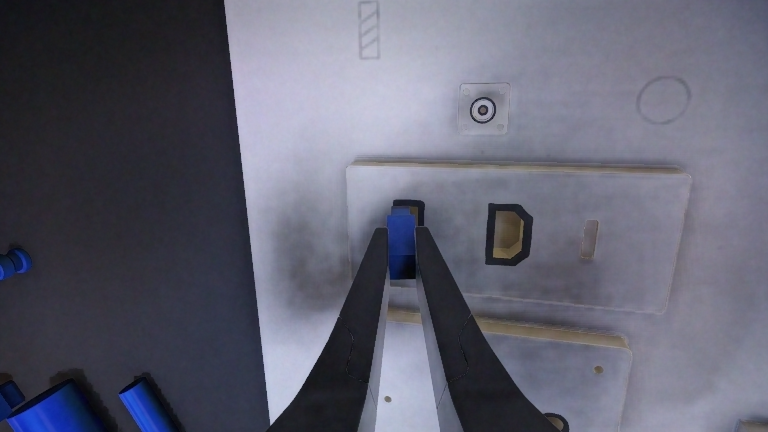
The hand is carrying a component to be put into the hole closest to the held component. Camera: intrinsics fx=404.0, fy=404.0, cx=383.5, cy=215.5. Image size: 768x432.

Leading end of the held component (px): (400, 227)
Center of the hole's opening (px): (408, 230)
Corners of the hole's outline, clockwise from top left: (398, 205), (418, 206), (417, 254), (398, 253)
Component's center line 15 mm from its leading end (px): (401, 249)
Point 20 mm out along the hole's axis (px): (397, 248)
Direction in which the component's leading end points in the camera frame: [0.01, -0.48, 0.88]
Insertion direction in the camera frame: [0.24, -0.27, 0.93]
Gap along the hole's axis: 3 mm
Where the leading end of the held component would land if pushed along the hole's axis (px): (402, 224)
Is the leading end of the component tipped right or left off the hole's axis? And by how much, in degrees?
13° left
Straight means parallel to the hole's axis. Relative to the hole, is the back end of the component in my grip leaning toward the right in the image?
Yes
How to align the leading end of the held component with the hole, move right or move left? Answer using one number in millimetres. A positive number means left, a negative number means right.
-2
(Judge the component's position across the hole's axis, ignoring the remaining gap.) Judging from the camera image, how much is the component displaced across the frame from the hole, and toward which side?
2 mm toward the left
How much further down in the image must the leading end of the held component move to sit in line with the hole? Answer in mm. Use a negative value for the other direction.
+2
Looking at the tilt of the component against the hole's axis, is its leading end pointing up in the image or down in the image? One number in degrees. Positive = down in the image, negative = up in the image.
-12
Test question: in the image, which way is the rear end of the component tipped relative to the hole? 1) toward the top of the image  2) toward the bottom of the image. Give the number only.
2
